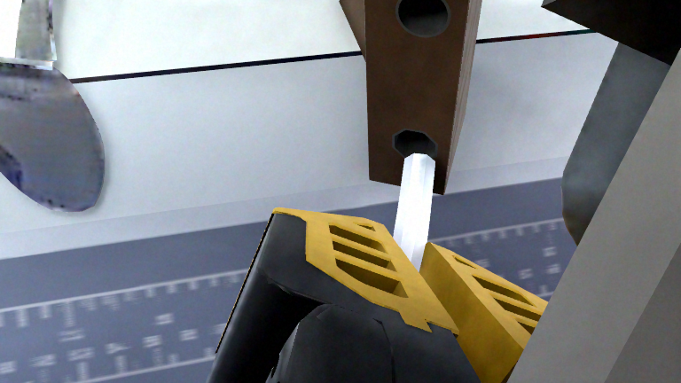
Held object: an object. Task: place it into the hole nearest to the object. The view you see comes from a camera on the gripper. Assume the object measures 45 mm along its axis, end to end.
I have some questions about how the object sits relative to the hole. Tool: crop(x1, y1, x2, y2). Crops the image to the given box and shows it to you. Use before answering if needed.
crop(320, 90, 530, 300)
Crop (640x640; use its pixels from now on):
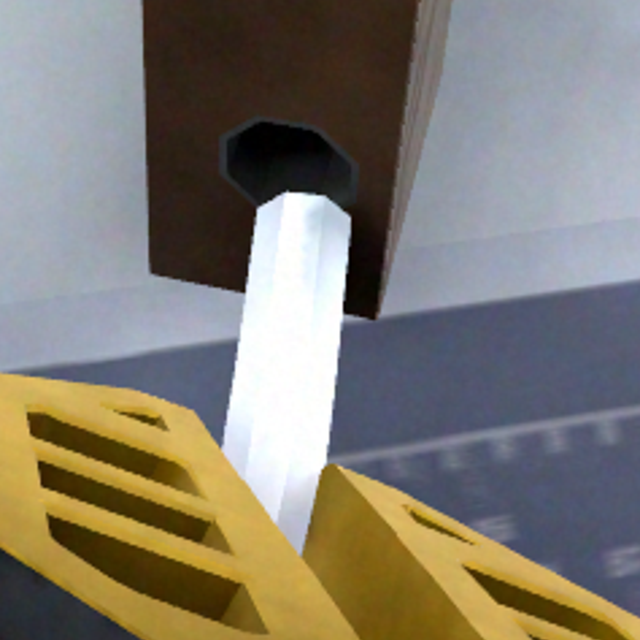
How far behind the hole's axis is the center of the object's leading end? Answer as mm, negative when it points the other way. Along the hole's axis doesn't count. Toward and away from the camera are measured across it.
+1.5
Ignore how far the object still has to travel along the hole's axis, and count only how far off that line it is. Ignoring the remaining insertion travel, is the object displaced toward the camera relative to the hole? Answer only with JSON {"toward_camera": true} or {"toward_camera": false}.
{"toward_camera": false}
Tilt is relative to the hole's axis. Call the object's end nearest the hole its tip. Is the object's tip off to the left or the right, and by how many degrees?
The left, 6°
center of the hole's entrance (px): (288, 169)
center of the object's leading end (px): (304, 224)
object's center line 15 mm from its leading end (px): (279, 367)
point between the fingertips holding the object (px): (227, 482)
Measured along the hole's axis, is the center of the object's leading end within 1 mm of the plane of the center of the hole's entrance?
no
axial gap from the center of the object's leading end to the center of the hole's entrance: 4.1 mm
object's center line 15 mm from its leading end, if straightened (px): (262, 363)
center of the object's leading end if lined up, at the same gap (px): (276, 204)
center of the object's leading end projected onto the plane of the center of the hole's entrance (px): (314, 189)
